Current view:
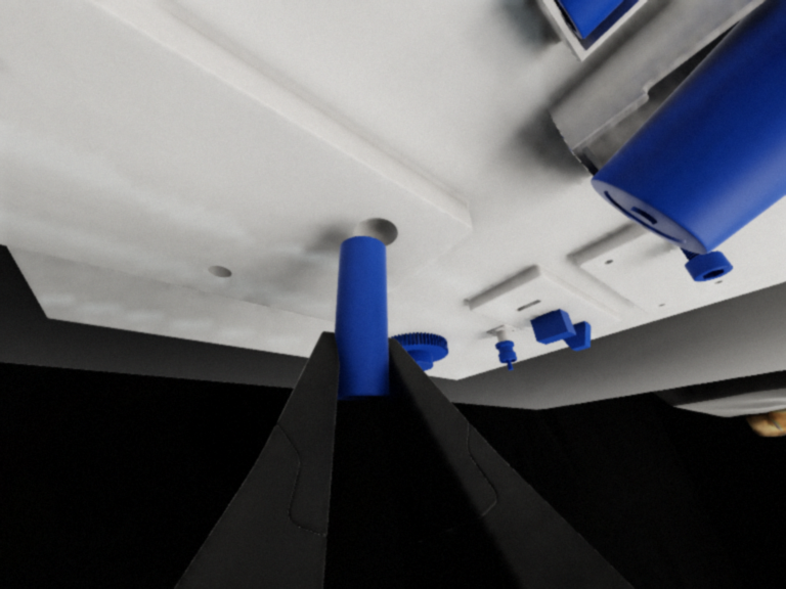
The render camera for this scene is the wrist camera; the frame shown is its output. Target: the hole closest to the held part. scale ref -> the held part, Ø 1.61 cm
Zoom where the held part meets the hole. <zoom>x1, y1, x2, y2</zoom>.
<zoom>190, 140, 470, 420</zoom>
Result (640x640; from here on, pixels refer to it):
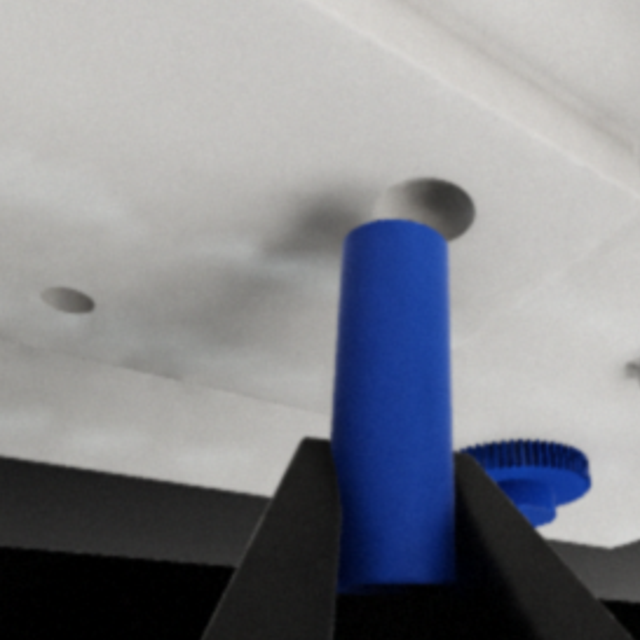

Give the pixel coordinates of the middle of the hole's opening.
(424,214)

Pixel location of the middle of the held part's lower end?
(395,248)

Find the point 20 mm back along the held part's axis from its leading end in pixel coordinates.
(393,369)

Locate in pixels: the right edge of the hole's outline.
(474,214)

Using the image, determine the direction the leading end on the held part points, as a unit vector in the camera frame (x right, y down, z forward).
[-0.03, -0.91, 0.42]

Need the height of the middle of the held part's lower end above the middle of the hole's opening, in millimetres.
12

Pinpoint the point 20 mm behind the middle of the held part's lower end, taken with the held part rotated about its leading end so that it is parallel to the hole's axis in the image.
(395,363)

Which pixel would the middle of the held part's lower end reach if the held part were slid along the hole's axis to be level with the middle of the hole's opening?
(395,189)

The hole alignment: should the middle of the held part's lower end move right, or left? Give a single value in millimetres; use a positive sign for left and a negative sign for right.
-5

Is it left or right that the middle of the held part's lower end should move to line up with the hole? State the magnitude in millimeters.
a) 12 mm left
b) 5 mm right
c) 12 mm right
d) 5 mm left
b

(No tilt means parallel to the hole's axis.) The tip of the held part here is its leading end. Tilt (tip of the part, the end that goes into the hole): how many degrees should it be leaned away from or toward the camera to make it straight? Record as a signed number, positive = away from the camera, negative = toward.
5.3°

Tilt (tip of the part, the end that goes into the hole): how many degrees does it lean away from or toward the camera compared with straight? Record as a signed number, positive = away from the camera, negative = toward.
-5.3°

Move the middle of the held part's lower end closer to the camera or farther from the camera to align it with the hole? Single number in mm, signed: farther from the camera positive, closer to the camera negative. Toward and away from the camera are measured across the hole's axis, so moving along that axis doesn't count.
6

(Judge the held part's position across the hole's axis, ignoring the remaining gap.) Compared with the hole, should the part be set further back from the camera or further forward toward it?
Further back

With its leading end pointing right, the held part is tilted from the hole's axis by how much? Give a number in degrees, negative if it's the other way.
1.1

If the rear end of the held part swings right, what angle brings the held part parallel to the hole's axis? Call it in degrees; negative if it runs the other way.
1.1
